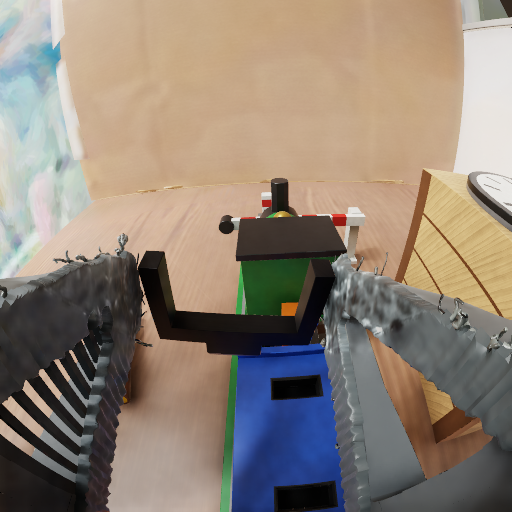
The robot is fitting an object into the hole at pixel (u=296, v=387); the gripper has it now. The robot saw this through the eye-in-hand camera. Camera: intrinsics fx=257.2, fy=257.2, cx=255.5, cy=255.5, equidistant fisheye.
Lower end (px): [234, 348]
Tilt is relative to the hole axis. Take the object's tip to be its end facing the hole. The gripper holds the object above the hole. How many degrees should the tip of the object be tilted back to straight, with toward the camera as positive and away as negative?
+3°
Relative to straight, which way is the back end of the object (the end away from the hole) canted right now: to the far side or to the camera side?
Camera side
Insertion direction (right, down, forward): [0.06, 0.81, 0.58]
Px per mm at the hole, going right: 2.1
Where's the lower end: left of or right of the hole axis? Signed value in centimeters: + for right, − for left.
-2.54
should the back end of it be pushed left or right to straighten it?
left
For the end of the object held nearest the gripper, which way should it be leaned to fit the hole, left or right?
left
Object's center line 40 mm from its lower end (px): [236, 271]
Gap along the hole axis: 2.91 cm
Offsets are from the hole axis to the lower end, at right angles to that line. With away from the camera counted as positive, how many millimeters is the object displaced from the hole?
4.8 mm
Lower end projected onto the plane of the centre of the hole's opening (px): [241, 381]
